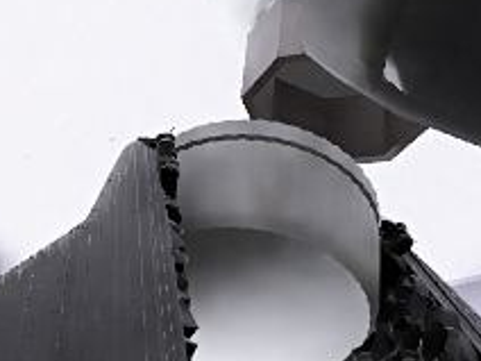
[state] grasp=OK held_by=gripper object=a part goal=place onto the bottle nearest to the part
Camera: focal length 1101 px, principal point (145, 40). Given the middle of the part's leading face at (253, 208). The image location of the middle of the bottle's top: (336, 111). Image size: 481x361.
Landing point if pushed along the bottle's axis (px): (262, 111)
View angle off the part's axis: 47°
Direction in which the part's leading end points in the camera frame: [0.15, -0.62, 0.77]
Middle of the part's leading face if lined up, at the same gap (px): (333, 209)

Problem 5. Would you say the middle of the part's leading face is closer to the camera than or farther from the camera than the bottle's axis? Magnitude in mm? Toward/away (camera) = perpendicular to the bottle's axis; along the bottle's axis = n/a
Farther, 1.2 mm

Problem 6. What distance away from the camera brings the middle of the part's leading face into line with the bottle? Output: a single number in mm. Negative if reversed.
-1.2

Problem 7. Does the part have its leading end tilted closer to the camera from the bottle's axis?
No

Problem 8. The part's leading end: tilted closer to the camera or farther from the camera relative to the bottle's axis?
Farther
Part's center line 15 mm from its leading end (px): (243, 309)
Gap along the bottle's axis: 15.1 mm
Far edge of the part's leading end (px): (251, 288)
